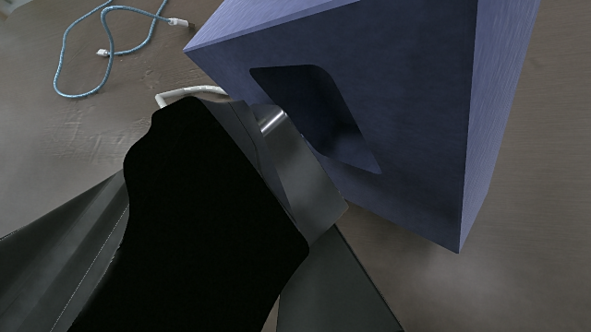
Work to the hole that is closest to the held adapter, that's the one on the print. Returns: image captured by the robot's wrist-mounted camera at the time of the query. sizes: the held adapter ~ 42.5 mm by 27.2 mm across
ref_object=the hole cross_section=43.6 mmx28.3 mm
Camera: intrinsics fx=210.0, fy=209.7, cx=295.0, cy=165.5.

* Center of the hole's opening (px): [320, 127]
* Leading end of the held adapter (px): [301, 155]
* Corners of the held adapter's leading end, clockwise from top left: [251, 102], [282, 103], [353, 210], [311, 182]
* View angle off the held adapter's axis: 77°
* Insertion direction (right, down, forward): [0.54, -0.83, 0.16]
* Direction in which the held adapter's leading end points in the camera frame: [0.72, -0.67, 0.17]
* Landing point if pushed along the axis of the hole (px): [313, 137]
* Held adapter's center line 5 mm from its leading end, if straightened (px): [293, 167]

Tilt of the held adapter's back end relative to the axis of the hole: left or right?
Left

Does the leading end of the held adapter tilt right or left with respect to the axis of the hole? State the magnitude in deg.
Right, 14°

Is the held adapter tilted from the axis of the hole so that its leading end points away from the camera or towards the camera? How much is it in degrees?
Away, 1°

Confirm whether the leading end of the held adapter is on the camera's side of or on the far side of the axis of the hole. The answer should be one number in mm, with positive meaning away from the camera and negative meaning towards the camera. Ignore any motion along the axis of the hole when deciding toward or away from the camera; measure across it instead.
+11.6

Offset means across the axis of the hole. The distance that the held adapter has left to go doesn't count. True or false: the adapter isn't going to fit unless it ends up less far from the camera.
True

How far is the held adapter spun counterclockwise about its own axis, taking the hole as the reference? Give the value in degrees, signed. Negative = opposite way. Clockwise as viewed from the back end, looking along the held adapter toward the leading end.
+13

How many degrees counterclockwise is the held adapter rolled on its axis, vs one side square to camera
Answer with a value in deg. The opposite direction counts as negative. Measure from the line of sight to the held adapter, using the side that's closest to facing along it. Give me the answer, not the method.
-29
